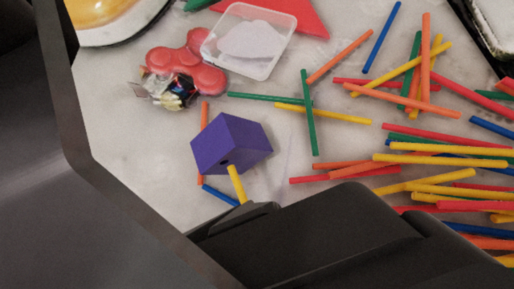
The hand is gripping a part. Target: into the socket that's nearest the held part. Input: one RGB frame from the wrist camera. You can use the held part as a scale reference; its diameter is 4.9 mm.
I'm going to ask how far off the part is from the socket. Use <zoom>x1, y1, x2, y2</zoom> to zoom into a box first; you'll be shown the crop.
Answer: <zoom>170, 120, 270, 220</zoom>
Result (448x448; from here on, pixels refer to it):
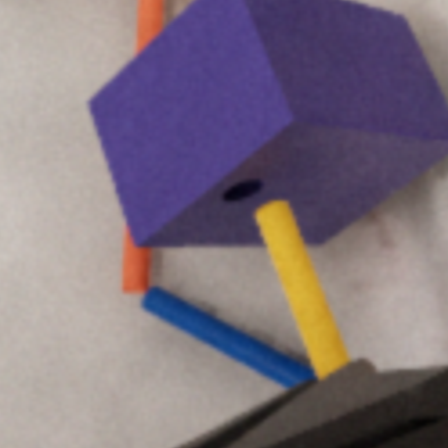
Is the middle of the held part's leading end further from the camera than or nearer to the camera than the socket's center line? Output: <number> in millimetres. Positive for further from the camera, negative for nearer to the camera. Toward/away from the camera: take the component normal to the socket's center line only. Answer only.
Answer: -1.9
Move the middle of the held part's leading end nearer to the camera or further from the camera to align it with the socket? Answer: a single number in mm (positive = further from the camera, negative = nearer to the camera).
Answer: 1.9
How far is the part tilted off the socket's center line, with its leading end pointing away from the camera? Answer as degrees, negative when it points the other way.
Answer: -4.0
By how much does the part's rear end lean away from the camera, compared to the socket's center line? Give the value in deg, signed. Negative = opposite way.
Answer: 4.0
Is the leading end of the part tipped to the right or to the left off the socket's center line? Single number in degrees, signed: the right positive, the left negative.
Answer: 0.0
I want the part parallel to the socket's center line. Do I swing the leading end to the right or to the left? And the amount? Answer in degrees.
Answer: 0.0 deg
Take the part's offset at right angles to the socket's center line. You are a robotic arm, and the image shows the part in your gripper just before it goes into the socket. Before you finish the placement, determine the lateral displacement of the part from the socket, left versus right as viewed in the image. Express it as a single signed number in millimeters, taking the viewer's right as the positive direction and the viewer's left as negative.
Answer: +2.7 mm
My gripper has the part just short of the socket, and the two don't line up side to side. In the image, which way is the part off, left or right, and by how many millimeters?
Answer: Right, 2.7 mm
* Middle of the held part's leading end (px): [270, 206]
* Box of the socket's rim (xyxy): [222, 179, 263, 201]
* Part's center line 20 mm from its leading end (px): [323, 340]
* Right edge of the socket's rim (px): [263, 182]
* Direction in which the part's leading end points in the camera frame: [-0.38, -0.86, 0.33]
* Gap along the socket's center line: 4.5 mm
